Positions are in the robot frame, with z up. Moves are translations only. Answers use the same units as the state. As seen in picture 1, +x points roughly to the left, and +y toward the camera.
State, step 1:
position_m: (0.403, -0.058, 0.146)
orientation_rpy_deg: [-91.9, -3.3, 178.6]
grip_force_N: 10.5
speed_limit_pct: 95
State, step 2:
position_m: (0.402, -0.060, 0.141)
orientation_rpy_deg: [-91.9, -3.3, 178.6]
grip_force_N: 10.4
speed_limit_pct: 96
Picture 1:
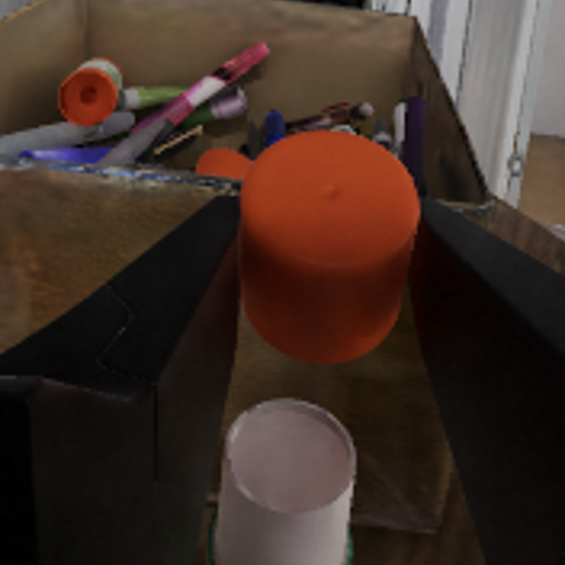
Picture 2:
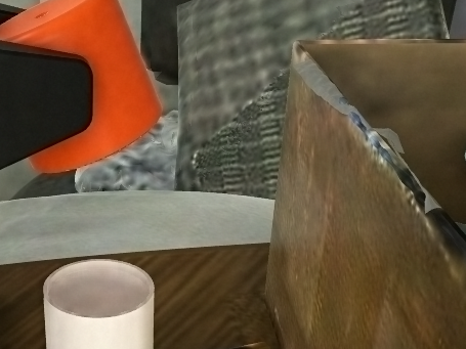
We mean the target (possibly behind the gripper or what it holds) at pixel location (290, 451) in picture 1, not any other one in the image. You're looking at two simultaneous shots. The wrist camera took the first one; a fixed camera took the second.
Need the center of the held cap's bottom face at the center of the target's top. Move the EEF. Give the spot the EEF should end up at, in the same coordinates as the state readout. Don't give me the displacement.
(0.404, -0.060, 0.108)
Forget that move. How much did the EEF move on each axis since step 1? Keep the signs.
(-0.001, -0.002, -0.005)
